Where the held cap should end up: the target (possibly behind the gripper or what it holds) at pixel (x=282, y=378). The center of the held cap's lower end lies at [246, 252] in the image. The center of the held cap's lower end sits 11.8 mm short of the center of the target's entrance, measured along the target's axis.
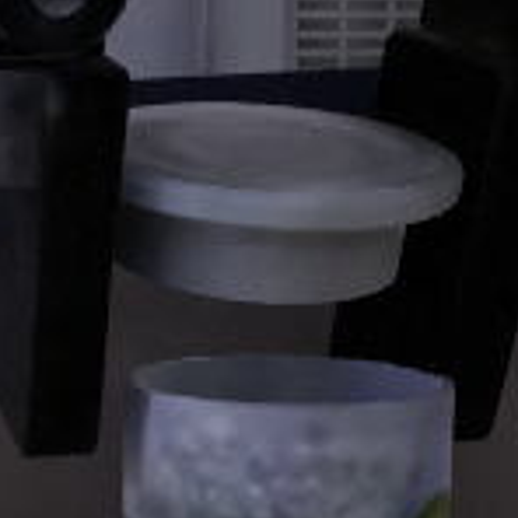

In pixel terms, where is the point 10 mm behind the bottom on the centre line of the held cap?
[260, 151]
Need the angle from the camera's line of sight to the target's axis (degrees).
80.7
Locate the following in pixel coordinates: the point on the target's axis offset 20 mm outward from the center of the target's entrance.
[286, 166]
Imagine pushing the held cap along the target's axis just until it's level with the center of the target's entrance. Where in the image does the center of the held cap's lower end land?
[244, 372]
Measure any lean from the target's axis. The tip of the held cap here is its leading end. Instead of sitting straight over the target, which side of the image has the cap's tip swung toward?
Left
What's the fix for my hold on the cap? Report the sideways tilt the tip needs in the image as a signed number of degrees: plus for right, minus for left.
6.8°
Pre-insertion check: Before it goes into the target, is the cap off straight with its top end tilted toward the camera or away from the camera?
Its top end is tilted 14.3° toward the camera.
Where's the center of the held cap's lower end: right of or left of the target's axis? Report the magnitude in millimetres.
3 mm left
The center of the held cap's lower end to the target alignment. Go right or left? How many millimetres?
3 mm right
